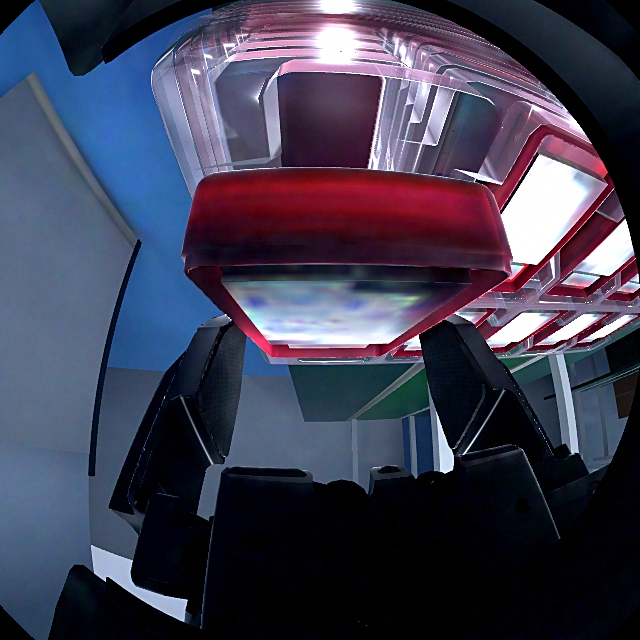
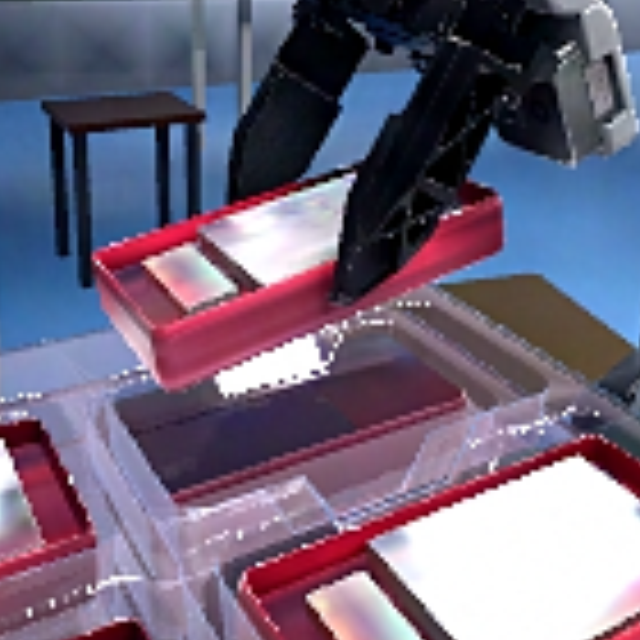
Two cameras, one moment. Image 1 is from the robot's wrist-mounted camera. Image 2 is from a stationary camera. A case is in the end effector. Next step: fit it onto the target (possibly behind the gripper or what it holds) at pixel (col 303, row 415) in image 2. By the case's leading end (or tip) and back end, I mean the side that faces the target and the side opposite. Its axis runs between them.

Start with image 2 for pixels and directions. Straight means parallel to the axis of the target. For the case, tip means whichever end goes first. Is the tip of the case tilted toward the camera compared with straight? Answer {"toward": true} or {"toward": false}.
{"toward": false}
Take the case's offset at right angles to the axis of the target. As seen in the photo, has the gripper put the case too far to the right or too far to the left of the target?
It has put it too far to the right.
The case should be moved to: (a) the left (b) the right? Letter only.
a
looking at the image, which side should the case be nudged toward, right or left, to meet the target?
left
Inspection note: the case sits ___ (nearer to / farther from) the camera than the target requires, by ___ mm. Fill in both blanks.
Nearer to, 1.9 mm
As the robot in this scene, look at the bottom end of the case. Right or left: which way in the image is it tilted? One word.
right
